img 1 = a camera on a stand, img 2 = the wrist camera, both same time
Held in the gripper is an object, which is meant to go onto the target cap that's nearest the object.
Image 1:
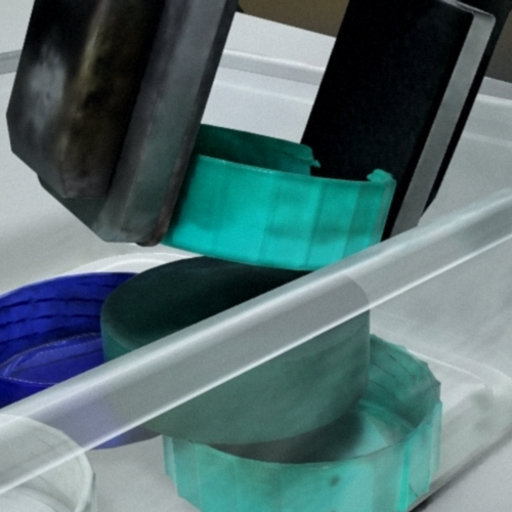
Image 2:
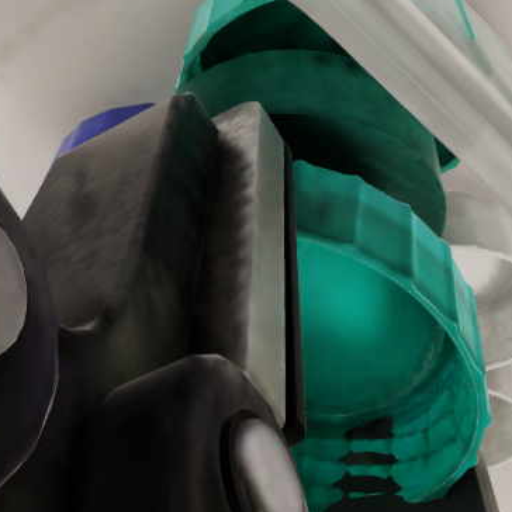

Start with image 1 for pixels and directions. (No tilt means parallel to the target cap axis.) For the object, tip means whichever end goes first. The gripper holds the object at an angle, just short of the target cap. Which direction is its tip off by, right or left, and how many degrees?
Left, 13 degrees
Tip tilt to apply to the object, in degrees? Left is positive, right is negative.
-13°
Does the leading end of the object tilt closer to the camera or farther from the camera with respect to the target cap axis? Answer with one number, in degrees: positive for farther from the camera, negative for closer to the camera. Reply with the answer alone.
-10
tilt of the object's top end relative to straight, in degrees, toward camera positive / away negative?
-10°
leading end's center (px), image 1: (230, 233)
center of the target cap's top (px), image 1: (236, 303)
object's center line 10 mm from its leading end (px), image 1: (244, 161)
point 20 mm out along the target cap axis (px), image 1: (231, 167)
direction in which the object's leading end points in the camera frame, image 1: [-0.20, 0.95, 0.22]
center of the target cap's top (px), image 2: (292, 220)
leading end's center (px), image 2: (293, 298)
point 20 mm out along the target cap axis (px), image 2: (293, 378)
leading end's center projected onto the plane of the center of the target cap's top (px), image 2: (292, 222)
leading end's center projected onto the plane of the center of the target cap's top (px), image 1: (233, 304)
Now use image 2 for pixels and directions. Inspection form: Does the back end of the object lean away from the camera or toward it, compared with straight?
The back end leans 14° toward the camera.
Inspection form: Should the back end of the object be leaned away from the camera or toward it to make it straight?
The back end should be leaned 14° away from the camera.
